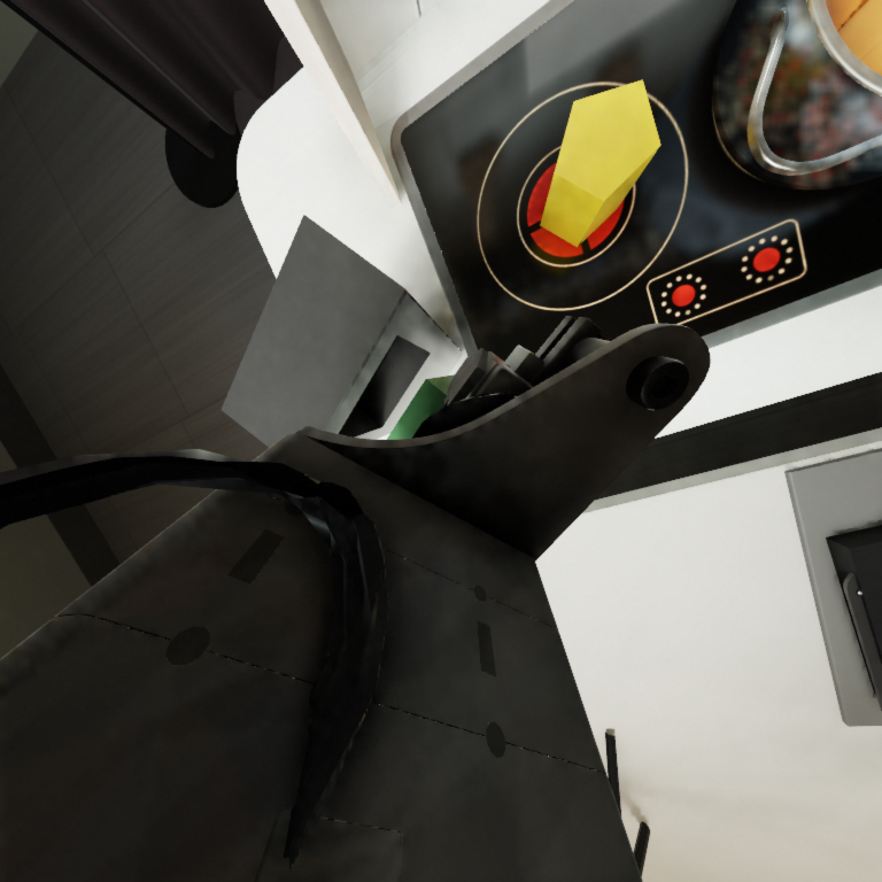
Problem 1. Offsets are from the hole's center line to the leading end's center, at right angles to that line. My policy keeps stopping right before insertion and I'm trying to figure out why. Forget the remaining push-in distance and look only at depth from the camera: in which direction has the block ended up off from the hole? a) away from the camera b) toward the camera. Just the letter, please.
a
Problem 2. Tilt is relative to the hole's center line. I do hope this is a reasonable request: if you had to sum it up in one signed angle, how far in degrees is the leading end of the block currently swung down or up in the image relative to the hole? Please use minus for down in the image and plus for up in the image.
+1.6°
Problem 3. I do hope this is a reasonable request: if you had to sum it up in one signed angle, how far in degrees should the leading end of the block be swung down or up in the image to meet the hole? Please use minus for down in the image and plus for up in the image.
-1.6°
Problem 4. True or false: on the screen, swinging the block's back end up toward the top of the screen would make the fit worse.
False
